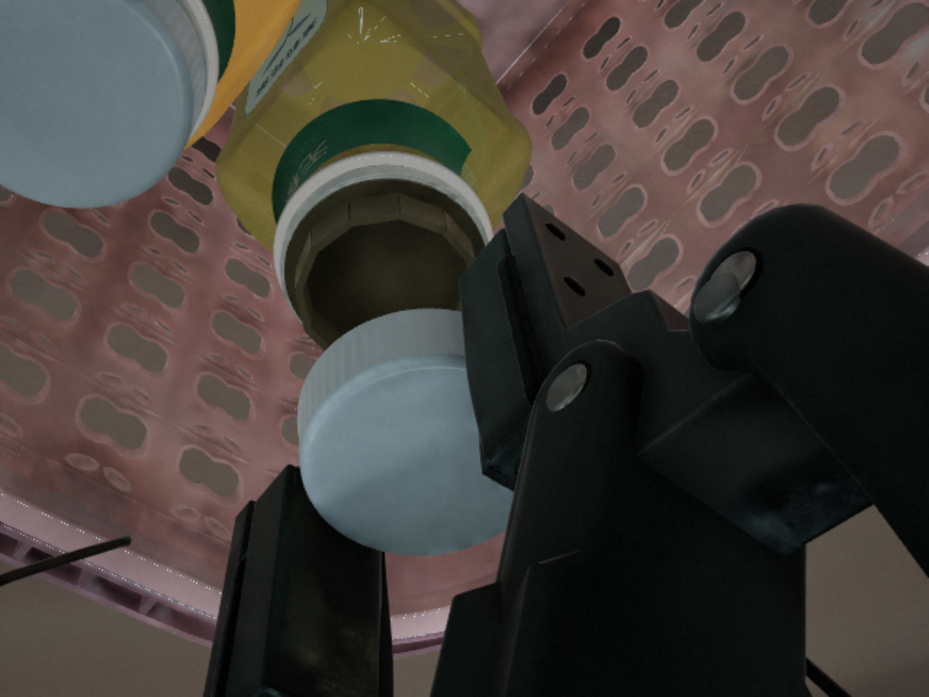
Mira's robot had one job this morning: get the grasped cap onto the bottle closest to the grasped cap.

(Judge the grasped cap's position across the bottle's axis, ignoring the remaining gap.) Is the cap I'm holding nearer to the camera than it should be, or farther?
It's farther than it should be.

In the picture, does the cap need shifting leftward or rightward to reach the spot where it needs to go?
It needs shifting leftward.

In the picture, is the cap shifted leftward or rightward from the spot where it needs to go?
It's shifted rightward.
